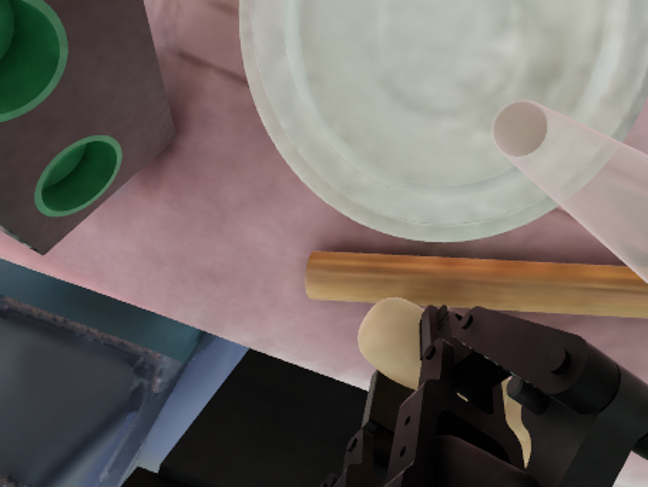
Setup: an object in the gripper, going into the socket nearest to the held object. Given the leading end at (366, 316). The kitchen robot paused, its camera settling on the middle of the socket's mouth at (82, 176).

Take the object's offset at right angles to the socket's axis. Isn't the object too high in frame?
Yes
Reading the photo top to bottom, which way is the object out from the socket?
Toward the top
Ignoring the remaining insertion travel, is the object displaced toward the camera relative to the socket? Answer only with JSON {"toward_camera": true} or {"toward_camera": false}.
{"toward_camera": true}
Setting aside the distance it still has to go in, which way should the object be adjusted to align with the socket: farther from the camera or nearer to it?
Farther
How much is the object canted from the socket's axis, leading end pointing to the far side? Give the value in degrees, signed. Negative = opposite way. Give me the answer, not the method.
0
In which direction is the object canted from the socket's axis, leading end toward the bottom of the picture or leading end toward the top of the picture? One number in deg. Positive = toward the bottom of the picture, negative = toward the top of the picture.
0
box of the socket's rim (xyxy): [41, 140, 117, 211]
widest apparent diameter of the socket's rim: 90 px
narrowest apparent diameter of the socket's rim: 51 px
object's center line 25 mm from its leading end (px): (412, 346)
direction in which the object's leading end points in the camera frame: [-0.82, -0.56, -0.11]
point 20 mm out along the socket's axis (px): (127, 204)
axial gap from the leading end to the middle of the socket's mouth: 0.129 m
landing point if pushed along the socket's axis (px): (101, 147)
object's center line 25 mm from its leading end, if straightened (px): (412, 346)
